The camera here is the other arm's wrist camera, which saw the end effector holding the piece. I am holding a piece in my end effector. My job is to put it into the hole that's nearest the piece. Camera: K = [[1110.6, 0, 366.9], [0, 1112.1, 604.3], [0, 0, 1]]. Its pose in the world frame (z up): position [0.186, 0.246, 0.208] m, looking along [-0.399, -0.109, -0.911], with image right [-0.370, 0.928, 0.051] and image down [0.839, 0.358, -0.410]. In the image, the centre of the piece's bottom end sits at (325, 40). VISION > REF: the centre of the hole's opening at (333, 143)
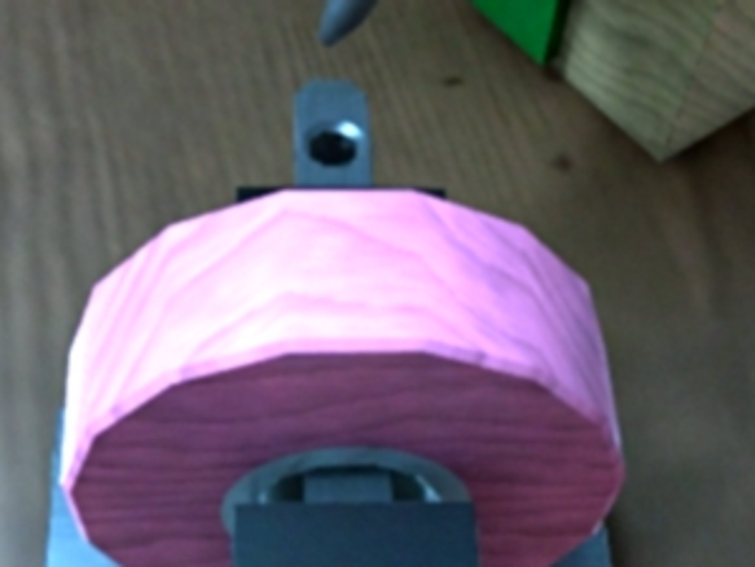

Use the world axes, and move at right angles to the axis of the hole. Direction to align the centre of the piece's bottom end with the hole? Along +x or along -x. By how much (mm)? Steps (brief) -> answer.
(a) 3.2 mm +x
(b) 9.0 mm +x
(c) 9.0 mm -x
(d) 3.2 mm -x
Move right ≈ 1.5 mm, along [-0.37, 0.93, 0.00]
Move farther from the camera ≈ -4.0 mm, along [-0.93, -0.37, 0.00]
x: 1.5 × -0.37 + -4.0 × -0.93 = 3.2 mm
Answer: a

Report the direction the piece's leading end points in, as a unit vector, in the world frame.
[0.16, -0.45, -0.88]

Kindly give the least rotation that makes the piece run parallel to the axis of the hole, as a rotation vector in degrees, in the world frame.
[27, 10, 0]

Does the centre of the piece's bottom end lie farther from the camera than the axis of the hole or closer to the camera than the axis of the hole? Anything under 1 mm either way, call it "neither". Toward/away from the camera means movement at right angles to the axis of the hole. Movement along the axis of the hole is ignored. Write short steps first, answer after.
Leading end at (325, 40), hole at (333, 143)
Gap along the axis ≈ 13.9 mm
Pushed straight in, it lands at (323, 123)
Its miss has a component of 20.1 px farther from the camera
Scale that way ≈ 5.05 px/mm
Offset = 20.1 / 5.05 = 4.0 mm
Answer: Farther

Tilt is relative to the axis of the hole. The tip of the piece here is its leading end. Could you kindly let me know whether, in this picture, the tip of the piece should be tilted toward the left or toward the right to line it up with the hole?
The tip should be tilted toward the right.

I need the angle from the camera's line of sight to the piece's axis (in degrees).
56 deg
